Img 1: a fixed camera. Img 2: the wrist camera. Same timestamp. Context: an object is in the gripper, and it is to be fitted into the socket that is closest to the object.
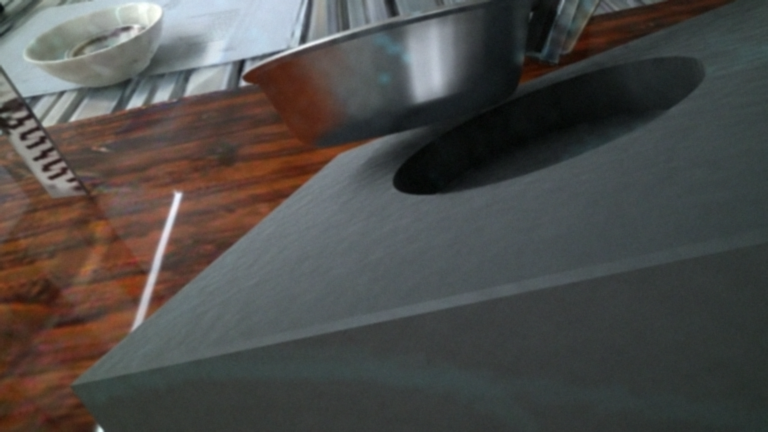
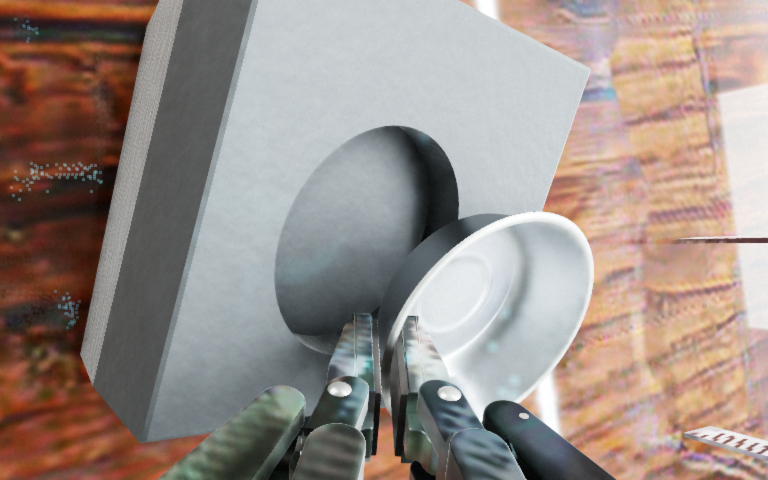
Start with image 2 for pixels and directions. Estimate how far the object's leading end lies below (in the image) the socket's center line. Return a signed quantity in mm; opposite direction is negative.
2.5
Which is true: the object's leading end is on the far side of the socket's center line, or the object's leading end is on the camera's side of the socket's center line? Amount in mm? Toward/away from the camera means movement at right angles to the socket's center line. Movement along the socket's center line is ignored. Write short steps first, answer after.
Image 2: leading end at (452, 293), socket at (376, 244)
Image 1: leading end at (408, 124), socket at (531, 121)
Let g be the gap along the axis, d the offset away from image 2's camera, and s the offset downward in image 2
s ≈ 2.5 mm
In image 2 it looks 27.9 mm out along the axis: 0.74 g + 0.67 d - 0.01 s = 27.9
In image 1 it looks -29.3 mm across the axis (right is positive): -0.92 d + 0.4 s = -29.3
Solving: g = 7.9 mm, d = 32.9 mm
Answer: far side, 32.9 mm
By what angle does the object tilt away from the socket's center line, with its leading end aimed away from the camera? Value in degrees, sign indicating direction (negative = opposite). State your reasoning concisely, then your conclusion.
Leading end at (452, 293)
20 mm back along its center line: (492, 329)
If it were straight, that would be at (502, 320)
The difference has a component of 3.2 px towards the camera
At about 1.79 px/mm, that's 3.2 / 1.79 = 1.8 mm
Its rear end leans asin(1.8 / 20) = 5° that way, so its leading end points away from the camera
Answer: 5
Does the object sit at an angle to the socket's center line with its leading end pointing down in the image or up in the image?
up
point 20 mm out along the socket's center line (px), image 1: (500, 35)
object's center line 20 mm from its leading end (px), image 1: (390, 47)
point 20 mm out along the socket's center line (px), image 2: (426, 270)
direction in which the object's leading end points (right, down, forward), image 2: [-0.51, -0.46, 0.72]
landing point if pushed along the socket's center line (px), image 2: (434, 284)
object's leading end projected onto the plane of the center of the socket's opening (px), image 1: (420, 150)
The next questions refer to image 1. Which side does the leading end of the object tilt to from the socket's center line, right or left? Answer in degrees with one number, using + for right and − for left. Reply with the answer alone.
-10
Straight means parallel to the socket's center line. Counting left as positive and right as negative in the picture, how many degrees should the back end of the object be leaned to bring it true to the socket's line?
10°
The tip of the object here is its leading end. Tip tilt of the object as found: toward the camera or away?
As found, the tip is tilted 7° toward the camera.
